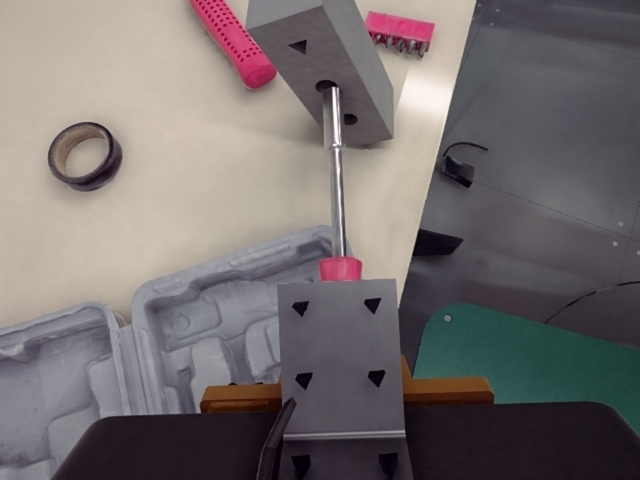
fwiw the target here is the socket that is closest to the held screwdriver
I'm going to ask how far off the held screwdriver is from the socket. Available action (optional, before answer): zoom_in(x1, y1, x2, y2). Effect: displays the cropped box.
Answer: zoom_in(280, 60, 390, 170)
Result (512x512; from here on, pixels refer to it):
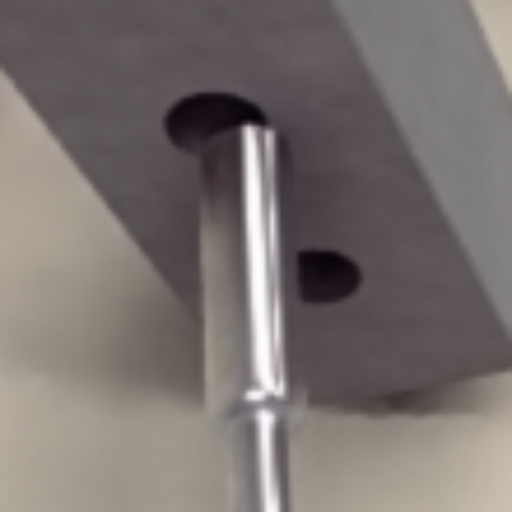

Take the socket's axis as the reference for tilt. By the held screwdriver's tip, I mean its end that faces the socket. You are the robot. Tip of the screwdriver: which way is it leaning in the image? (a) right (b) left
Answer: b

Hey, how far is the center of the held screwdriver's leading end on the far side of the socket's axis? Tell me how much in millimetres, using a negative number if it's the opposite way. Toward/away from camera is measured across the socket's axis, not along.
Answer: 1.5

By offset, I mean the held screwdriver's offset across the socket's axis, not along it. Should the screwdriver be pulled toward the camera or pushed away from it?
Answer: pulled

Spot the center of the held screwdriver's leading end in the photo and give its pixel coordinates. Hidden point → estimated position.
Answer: (245,154)

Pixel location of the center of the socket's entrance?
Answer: (216,126)

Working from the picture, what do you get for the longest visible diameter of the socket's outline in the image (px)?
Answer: 105 px

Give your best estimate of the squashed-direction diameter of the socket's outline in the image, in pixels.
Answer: 68 px

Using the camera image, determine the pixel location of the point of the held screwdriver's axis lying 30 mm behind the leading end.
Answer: (256,397)

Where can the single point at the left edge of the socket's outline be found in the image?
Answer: (163,124)

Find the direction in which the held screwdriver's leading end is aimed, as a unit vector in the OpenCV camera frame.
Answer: [-0.03, -0.94, 0.33]

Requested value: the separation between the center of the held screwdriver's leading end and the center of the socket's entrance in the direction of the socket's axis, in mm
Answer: 2.2 mm

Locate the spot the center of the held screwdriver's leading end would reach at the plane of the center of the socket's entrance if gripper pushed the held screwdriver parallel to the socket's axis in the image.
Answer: (246,137)

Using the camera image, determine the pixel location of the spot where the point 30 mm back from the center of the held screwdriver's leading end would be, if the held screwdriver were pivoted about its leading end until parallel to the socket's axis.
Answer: (233,398)
